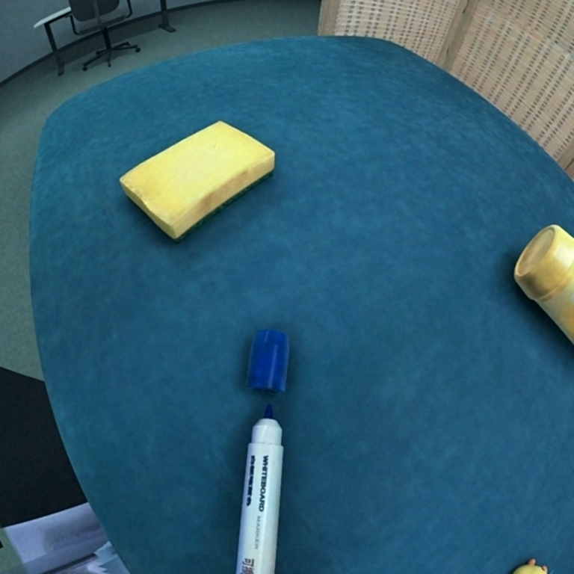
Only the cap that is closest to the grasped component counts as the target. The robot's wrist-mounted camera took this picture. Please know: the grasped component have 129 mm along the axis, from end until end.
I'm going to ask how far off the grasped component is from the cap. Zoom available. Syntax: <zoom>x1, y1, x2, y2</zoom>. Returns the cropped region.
<zoom>200, 360, 310, 470</zoom>
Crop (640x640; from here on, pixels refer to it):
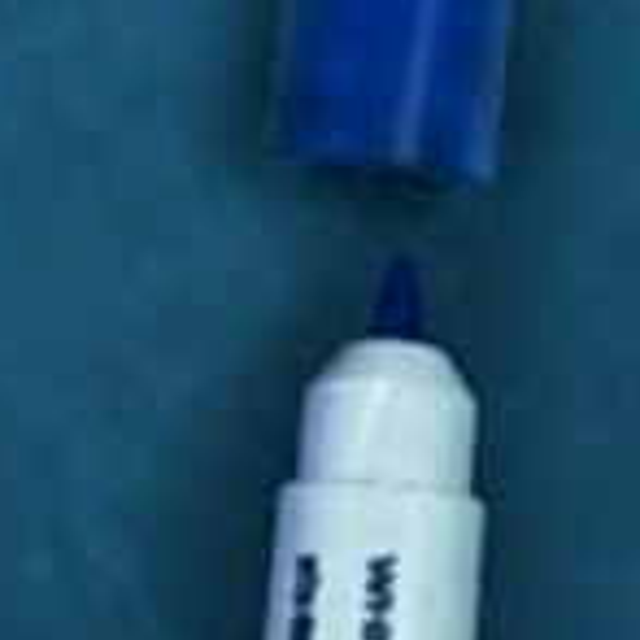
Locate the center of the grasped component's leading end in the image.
(403, 259)
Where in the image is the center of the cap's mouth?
(377, 174)
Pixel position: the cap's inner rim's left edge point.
(296, 164)
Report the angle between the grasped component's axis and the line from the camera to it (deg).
73 deg
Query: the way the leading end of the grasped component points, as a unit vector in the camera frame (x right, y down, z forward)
[0.06, -0.76, 0.65]
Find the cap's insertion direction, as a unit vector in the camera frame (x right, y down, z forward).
[0.10, -0.90, 0.43]
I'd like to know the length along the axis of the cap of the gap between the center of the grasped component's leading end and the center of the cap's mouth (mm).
7.1 mm
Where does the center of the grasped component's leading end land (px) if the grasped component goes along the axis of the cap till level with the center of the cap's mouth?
(413, 174)
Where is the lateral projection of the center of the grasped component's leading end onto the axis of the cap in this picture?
(367, 256)
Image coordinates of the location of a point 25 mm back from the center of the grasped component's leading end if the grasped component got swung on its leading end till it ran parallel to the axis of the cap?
(369, 556)
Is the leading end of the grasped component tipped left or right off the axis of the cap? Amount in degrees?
left, 1 deg
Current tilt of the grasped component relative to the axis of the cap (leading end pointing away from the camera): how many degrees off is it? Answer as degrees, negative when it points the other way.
15
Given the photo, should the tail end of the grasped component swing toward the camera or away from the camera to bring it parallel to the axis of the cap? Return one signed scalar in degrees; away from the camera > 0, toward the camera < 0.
15
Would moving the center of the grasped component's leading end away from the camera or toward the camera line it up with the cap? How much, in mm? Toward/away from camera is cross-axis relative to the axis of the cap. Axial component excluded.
Unclear from this view: somewhere between 2.0 mm away and 20.0 mm away. A closer look or another angle would help.
